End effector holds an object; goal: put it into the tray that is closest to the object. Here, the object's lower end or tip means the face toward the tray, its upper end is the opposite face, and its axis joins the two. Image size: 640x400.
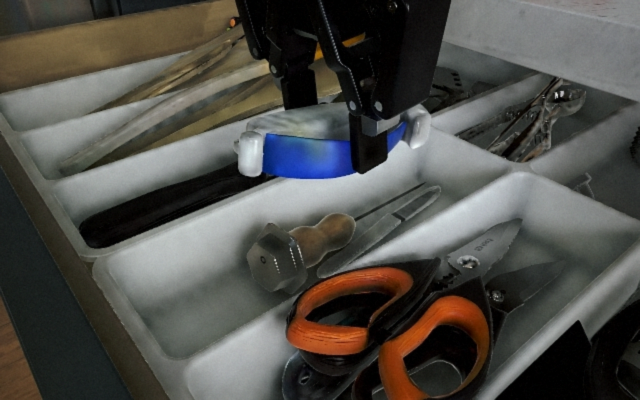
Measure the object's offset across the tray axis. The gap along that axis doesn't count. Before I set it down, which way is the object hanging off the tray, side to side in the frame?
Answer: Right
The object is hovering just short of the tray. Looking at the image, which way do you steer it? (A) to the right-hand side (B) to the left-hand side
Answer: B
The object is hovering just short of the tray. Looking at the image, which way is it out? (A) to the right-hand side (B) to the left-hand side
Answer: A
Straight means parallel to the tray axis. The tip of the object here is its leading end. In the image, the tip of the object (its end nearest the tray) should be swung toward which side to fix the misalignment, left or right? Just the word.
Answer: right
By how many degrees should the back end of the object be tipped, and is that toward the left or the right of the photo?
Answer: 5°, toward the left.
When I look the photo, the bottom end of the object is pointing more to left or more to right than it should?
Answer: left
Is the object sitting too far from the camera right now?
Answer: Yes
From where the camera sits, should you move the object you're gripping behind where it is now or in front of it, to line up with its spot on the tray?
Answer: In front
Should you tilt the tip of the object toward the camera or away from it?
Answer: away
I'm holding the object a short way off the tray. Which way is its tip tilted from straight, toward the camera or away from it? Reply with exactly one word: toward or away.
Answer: toward
